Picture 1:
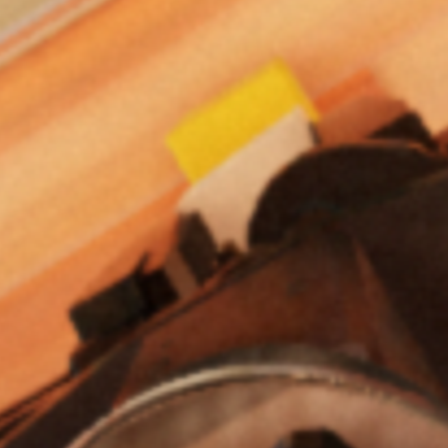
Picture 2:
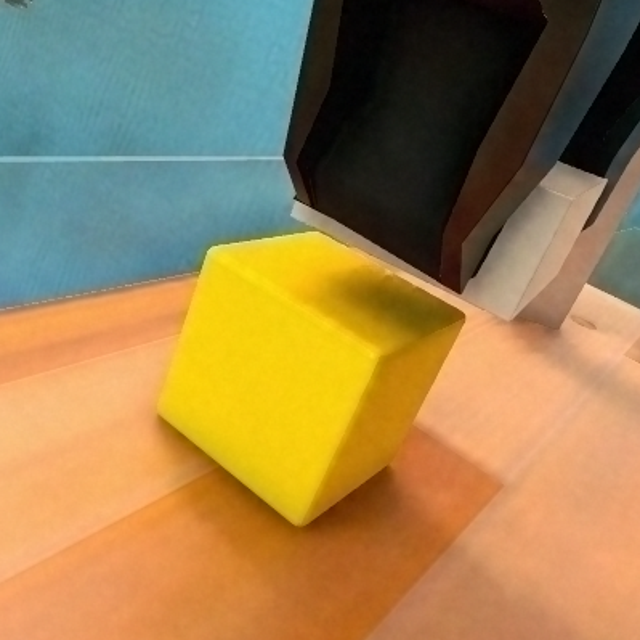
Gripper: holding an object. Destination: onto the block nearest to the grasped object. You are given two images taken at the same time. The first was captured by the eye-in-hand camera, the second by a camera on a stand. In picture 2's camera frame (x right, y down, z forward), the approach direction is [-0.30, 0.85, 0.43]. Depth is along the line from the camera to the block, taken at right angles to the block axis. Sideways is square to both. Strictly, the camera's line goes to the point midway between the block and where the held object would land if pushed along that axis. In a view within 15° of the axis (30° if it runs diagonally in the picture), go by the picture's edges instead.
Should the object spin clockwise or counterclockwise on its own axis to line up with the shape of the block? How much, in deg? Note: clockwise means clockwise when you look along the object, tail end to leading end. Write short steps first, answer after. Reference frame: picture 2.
Across its leading end, its midline runs from [337, 204] to [535, 296]
Matched to the block, that would run from [341, 204] to [533, 298]
So it's rolled about 5° counterclockwise
Answer: clockwise, 5 degrees
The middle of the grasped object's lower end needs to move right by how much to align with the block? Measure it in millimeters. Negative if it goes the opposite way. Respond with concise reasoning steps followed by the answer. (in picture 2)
Leading end at [430, 247], block at [343, 280]
Gap along the axis ≈ 9.6 mm
Pushed straight on, it lands at [401, 309]
Its miss has a component of 64.2 px right
Scale that way ≈ 7.2 px/mm
Offset = 64.2 / 7.2 = 8.9 mm
Answer: -8.9
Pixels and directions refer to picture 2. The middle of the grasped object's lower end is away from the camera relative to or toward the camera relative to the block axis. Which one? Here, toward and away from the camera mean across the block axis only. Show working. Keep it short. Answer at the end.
Leading end at [430, 247], block at [343, 280]
Gap along the axis ≈ 9.6 mm
Pushed straight on, it lands at [401, 309]
Its miss has a component of 4.6 px toward the camera
Scale that way ≈ 2.37 px/mm
Offset = 4.6 / 2.37 = 1.9 mm
Answer: toward
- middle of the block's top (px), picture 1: [258, 161]
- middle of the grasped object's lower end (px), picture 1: [287, 207]
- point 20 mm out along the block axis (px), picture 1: [254, 183]
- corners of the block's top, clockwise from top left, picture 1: [161, 138], [279, 63], [356, 184], [236, 260]
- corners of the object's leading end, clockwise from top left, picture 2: [288, 216], [376, 195], [556, 276], [508, 323]
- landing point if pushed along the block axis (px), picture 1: [286, 195]
